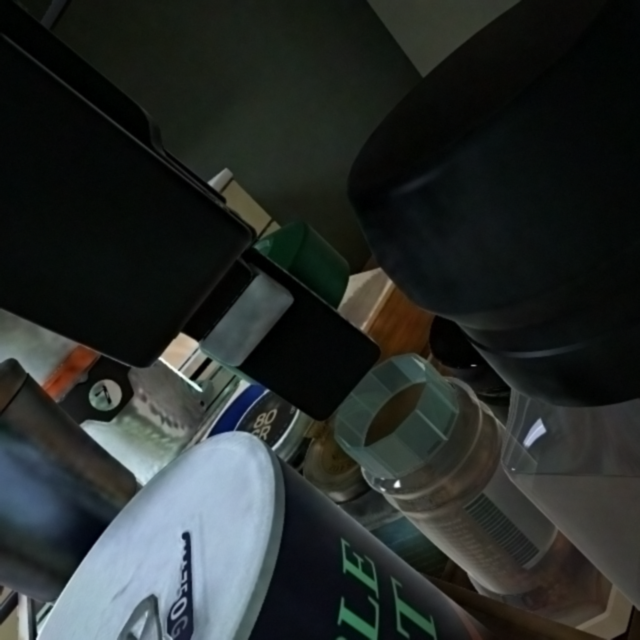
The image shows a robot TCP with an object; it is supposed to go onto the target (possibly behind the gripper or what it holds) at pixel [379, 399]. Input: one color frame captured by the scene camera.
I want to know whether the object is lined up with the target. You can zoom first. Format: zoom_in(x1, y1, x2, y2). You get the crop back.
zoom_in(140, 160, 480, 500)
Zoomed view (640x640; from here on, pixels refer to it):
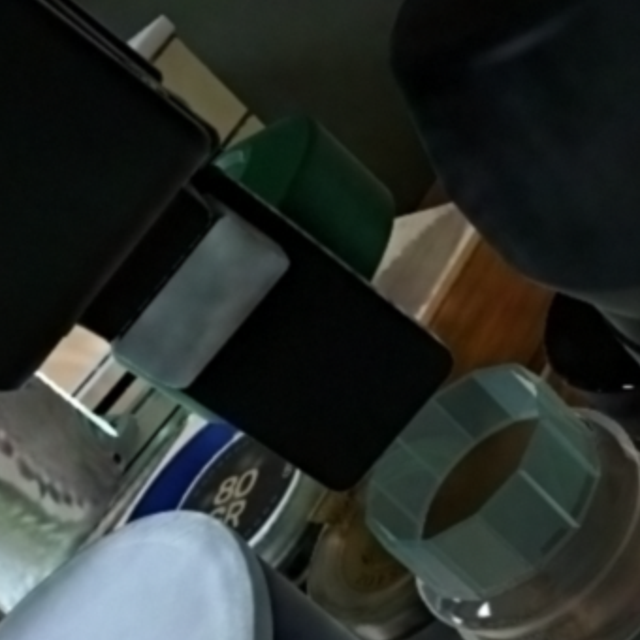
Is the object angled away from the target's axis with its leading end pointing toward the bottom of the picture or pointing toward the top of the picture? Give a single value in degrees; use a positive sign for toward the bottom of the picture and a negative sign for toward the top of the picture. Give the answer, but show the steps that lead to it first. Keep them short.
Leading end at (292, 300)
10 mm back along its center line: (236, 256)
If it were straight, that would be at (241, 251)
The difference has a component of 7.0 px toward the bottom of the picture
At about 7.51 px/mm, that's 7.0 / 7.51 = 0.9 mm
Its rear end leans asin(0.9 / 10) = 5° that way, so its leading end points toward the top of the picture
So: -5
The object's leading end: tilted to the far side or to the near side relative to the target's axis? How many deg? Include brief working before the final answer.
Leading end at (292, 300)
10 mm back along its center line: (236, 256)
If it were straight, that would be at (241, 251)
The difference has a component of 0.1 px to the far side
At about 2.08 px/mm, that's 0.1 / 2.08 = 0.0 mm
Its rear end leans asin(0.0 / 10) = 0° that way
So: 0°
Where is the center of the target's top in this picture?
(450, 451)
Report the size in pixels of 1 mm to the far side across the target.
3.6
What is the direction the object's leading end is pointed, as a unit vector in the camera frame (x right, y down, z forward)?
[0.72, 0.58, 0.37]
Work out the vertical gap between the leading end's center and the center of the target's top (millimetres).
35.0 mm
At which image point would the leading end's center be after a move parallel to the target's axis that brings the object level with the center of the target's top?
(451, 454)
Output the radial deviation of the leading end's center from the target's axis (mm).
0.6 mm
